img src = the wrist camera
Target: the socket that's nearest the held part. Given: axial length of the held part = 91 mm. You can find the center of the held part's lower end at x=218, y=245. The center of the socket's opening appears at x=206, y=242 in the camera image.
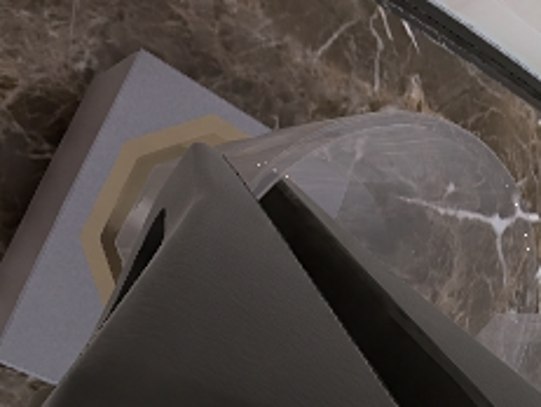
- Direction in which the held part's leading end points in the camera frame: [-0.31, 0.00, 0.95]
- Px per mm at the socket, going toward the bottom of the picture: 3.0
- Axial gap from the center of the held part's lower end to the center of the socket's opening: 9 mm
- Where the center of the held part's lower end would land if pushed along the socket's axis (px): x=205, y=243
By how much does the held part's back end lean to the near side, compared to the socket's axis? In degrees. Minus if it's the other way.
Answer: 6
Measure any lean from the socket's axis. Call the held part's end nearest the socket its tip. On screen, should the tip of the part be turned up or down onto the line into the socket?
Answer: down
